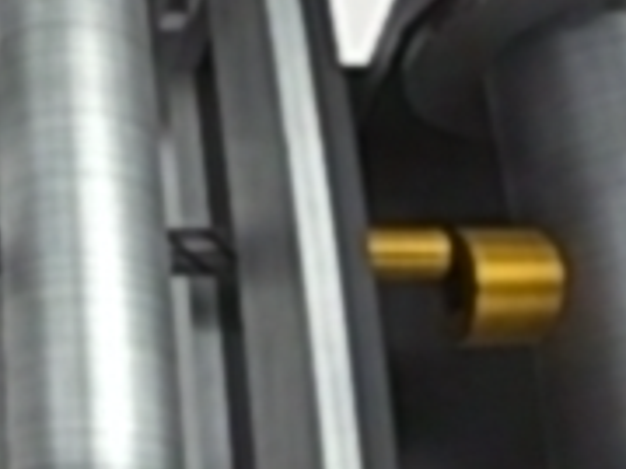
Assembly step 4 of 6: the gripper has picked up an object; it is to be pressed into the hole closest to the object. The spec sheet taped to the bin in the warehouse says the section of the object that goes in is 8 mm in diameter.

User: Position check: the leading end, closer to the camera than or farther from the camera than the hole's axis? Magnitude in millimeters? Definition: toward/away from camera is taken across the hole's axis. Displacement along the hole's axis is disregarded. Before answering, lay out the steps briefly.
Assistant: Leading end at (441, 254), hole at (452, 287)
Gap along the axis ≈ 4.2 mm
Pushed straight in, it lands at (463, 253)
Its miss has a component of 11.1 px closer to the camera
Scale that way ≈ 2.49 px/mm
Offset = 11.1 / 2.49 = 4.5 mm
Answer: 4.5 mm closer
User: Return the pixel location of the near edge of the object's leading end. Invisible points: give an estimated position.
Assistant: (452, 253)
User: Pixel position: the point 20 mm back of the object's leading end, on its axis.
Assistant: (333, 253)
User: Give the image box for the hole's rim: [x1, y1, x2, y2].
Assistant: [441, 260, 464, 314]
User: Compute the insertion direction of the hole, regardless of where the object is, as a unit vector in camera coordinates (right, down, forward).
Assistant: [1.00, 0.00, 0.10]
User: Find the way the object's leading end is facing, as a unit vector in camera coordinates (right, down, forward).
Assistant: [0.99, 0.01, 0.10]
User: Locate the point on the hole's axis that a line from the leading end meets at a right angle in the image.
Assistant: (431, 288)
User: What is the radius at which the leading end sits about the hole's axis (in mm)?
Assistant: 7.3
